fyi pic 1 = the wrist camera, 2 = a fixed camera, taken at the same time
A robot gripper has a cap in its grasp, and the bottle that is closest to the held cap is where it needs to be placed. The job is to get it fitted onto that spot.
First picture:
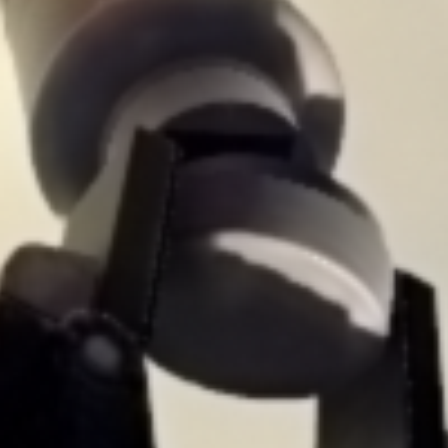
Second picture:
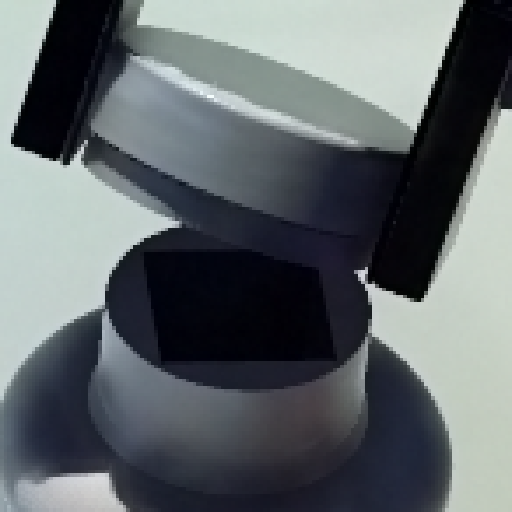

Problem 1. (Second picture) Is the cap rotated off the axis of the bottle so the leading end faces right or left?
Left
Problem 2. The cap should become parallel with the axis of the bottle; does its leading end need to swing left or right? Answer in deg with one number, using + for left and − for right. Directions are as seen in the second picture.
-14.7
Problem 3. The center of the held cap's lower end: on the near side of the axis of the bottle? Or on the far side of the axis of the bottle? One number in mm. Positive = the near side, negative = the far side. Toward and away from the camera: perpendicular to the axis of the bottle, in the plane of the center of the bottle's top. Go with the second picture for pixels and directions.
+0.9
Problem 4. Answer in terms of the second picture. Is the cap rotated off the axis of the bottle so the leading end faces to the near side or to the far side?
Near side
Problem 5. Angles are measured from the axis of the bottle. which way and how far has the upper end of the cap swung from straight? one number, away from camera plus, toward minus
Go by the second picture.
+27.8°
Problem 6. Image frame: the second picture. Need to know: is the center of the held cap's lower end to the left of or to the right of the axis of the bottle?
Left
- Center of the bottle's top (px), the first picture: (220, 193)
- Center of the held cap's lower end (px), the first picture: (262, 239)
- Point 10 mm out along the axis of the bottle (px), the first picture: (235, 225)
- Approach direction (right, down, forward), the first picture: [-0.33, -0.41, 0.85]
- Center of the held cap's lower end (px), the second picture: (225, 210)
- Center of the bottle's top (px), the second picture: (238, 304)
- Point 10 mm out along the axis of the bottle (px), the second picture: (245, 239)
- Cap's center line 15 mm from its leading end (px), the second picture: (269, 93)
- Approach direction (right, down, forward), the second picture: [-0.08, 0.75, 0.65]
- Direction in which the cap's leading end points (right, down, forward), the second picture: [-0.35, 0.91, 0.22]
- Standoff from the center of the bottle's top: 14.8 mm
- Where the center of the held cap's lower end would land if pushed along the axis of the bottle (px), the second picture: (215, 306)
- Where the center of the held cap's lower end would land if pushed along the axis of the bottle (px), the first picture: (238, 192)
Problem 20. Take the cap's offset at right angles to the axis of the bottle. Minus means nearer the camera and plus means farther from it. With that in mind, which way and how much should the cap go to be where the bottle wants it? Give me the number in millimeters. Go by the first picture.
-1.2 mm
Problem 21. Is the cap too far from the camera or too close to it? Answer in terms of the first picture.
Too far from the camera, by 1.2 mm.
